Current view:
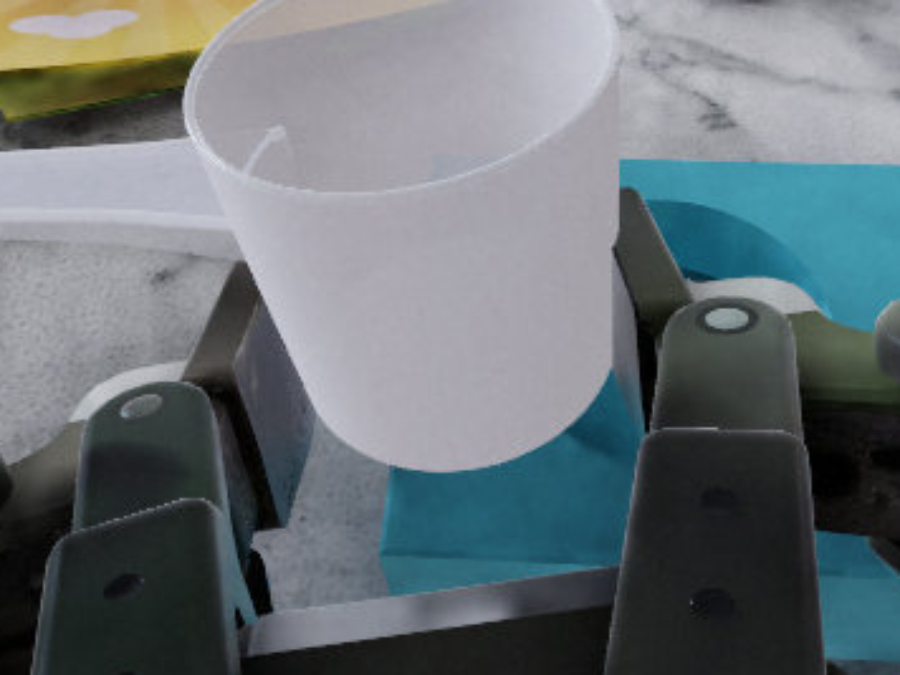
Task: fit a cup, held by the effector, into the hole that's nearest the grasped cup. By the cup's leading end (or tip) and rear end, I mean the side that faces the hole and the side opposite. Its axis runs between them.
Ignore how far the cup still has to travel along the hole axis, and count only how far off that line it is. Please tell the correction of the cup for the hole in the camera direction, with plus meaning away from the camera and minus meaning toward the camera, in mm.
+10.5 mm
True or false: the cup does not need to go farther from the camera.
False
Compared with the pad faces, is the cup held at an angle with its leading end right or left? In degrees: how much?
0°
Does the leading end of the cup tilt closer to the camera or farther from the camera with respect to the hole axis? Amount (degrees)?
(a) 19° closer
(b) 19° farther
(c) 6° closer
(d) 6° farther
c
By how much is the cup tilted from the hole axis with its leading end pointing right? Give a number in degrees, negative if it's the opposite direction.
6
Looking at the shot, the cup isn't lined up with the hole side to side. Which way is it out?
Left
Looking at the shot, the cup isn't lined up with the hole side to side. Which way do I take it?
Right
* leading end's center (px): (460, 342)
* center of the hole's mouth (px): (667, 321)
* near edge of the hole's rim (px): (669, 471)
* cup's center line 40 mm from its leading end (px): (411, 112)
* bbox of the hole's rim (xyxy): [504, 200, 834, 470]
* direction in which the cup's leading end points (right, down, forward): [0.12, 0.69, 0.71]
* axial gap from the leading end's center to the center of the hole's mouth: 6.5 mm
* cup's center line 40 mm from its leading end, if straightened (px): (440, 137)
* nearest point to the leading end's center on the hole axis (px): (672, 296)
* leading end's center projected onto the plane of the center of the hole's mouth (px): (462, 366)
